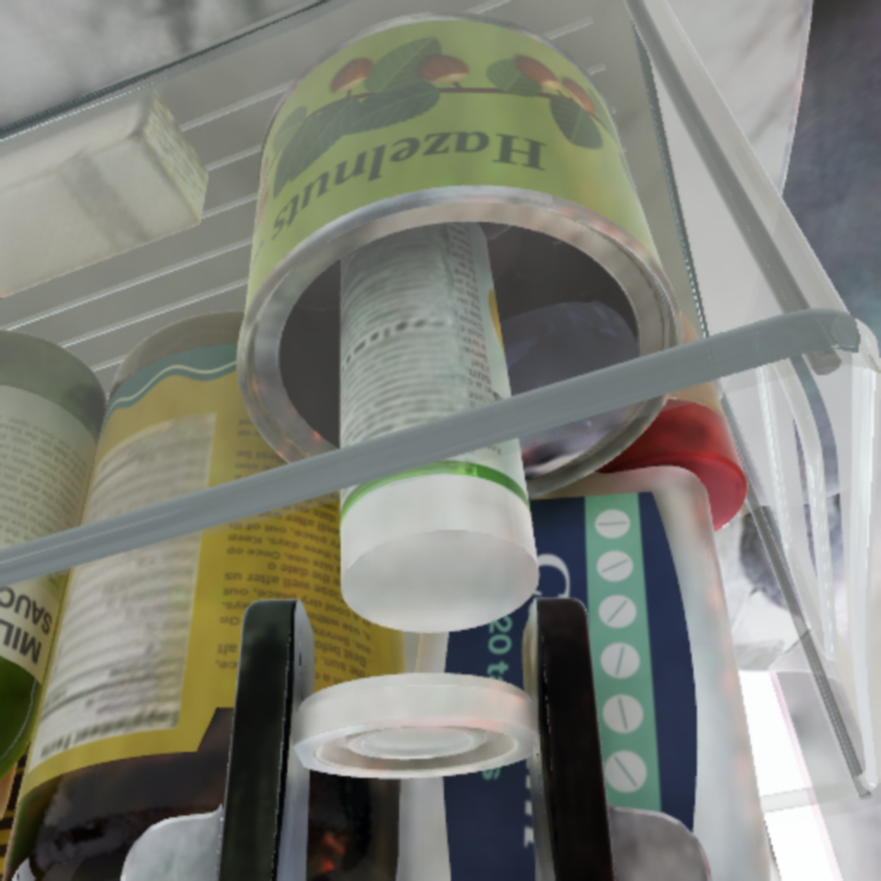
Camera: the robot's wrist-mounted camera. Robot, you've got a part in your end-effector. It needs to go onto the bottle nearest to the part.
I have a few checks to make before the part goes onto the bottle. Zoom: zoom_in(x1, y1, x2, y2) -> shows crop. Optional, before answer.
zoom_in(230, 350, 660, 780)
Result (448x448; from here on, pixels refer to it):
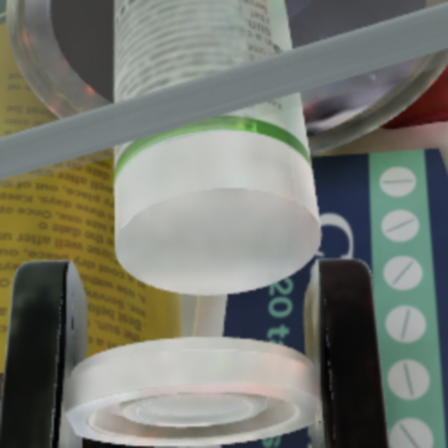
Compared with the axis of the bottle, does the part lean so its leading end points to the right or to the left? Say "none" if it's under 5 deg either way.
none
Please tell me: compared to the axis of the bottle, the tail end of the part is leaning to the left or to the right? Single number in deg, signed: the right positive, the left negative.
-1
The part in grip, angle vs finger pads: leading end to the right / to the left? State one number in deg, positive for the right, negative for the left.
-1
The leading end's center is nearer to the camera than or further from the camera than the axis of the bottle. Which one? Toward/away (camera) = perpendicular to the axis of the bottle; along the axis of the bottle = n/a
further
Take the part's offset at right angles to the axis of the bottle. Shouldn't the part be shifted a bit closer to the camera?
Yes
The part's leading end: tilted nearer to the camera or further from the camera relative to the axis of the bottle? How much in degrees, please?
8 deg nearer
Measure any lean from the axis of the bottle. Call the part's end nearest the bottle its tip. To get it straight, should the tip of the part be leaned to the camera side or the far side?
Lean it 8° to the far side.
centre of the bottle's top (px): (218, 247)
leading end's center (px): (192, 373)
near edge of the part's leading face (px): (187, 335)
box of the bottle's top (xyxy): [114, 188, 322, 296]
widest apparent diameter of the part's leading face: 243 px
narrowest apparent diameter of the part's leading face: 67 px
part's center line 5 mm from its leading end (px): (193, 412)
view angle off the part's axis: 75 deg
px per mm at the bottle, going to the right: 7.1
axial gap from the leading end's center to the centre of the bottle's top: 17.3 mm
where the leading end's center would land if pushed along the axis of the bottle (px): (187, 256)
